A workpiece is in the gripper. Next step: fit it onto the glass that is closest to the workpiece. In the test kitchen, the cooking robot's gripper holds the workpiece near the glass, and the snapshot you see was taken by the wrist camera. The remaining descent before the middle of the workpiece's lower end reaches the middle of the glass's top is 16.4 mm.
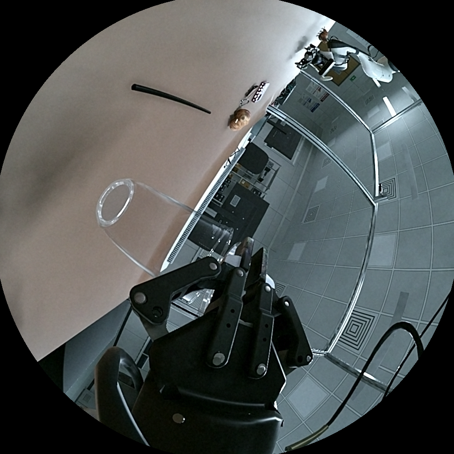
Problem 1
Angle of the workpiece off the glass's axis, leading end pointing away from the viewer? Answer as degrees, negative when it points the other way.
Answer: 0.7

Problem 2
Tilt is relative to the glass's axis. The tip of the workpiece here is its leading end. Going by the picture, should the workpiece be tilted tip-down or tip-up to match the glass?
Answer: tip-up

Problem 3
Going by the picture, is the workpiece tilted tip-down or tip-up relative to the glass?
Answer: tip-down

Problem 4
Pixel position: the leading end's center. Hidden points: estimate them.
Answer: [217, 280]

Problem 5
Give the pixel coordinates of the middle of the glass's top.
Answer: [209, 265]

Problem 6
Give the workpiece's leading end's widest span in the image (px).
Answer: 89 px

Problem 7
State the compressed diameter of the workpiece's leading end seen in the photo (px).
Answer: 20 px

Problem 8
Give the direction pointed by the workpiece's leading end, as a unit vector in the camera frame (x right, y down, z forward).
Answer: [-0.86, -0.50, -0.09]

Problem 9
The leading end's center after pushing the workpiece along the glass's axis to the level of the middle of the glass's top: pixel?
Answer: [205, 273]
